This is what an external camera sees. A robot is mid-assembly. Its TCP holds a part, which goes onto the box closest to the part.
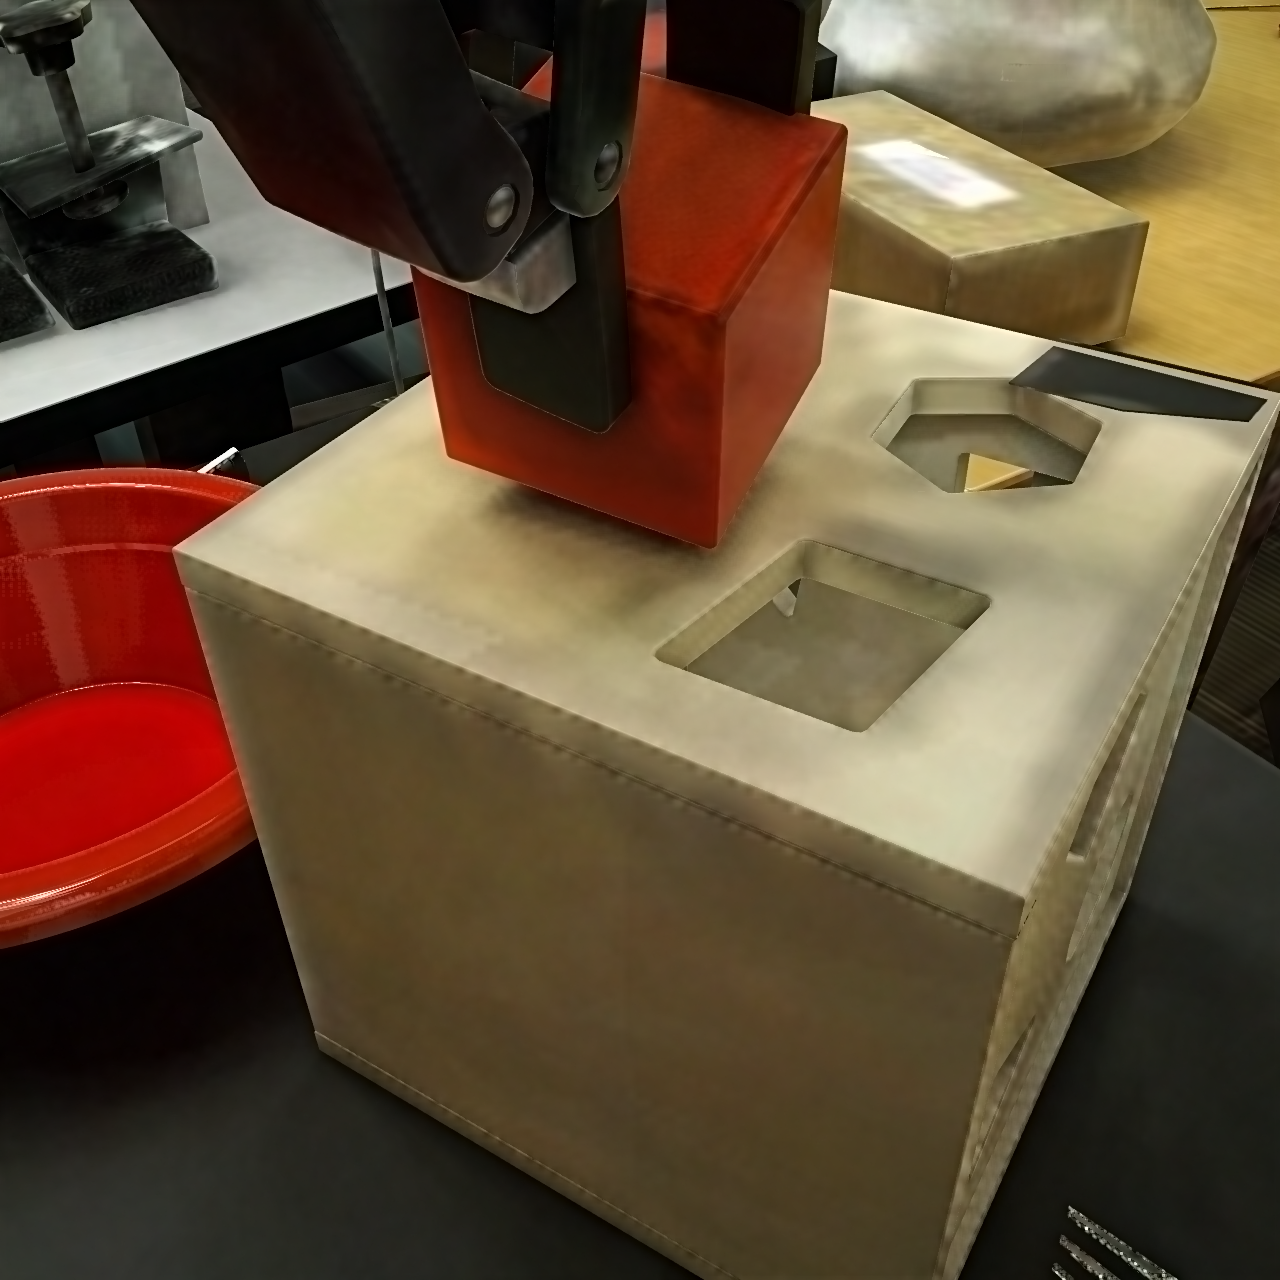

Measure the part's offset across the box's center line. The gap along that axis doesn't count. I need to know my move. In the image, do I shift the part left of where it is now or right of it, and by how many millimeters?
Right of it, 21 mm

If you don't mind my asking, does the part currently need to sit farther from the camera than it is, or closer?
farther

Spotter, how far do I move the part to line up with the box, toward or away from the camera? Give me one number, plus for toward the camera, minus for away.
-2 mm

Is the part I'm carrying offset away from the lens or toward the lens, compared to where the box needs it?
It's offset toward the lens.

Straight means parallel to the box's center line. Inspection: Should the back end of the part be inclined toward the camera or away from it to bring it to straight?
The back end should be inclined 15.0° away from the camera.

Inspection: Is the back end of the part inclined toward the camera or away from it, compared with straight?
The back end is inclined 15.0° toward the camera.

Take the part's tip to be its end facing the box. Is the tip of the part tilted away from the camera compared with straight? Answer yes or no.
yes

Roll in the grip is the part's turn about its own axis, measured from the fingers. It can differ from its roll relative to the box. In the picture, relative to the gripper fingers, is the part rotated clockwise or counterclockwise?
It's rotated counterclockwise.

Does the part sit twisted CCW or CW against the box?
It sits twisted 6.0° CCW.

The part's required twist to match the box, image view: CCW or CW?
CW
